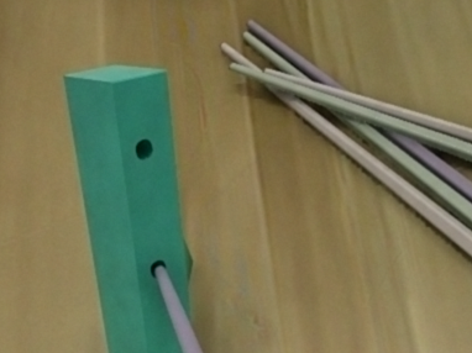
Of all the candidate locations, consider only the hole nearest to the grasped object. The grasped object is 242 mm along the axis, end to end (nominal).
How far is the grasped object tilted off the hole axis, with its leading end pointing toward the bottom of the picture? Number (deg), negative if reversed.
-17.2

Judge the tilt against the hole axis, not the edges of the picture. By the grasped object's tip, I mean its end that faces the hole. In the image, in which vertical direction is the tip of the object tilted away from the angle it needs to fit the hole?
Up

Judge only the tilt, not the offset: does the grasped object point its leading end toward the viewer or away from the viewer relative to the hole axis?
Away

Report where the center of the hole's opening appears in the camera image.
(158, 269)

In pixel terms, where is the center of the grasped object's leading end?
(159, 270)

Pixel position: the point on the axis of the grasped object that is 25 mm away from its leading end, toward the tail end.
(172, 302)

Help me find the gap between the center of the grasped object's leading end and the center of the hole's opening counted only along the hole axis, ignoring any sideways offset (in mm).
2.1

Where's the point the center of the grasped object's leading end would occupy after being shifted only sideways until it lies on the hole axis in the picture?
(161, 270)

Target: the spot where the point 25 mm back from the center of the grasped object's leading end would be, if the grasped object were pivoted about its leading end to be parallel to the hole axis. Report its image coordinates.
(198, 290)

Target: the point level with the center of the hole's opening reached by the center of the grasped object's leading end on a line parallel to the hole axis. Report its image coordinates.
(156, 269)

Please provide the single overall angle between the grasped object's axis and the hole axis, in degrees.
22.2
